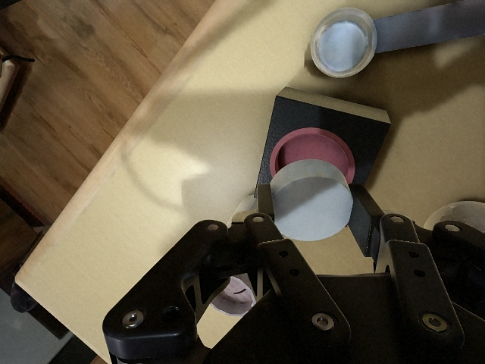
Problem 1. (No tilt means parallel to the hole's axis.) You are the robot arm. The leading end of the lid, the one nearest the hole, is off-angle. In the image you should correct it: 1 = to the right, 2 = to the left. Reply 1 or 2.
1

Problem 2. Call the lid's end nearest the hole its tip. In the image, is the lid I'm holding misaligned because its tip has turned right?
No

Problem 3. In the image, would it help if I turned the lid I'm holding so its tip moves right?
Yes

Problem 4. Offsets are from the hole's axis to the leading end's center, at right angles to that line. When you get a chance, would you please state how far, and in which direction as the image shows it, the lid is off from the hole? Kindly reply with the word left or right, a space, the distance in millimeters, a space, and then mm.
right 2.1 mm

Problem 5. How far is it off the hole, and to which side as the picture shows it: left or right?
2.1 mm to the right

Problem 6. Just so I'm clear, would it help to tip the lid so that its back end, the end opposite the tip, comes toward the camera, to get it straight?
Yes

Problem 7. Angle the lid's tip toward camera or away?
away

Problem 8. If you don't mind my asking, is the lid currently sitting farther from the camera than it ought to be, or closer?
closer
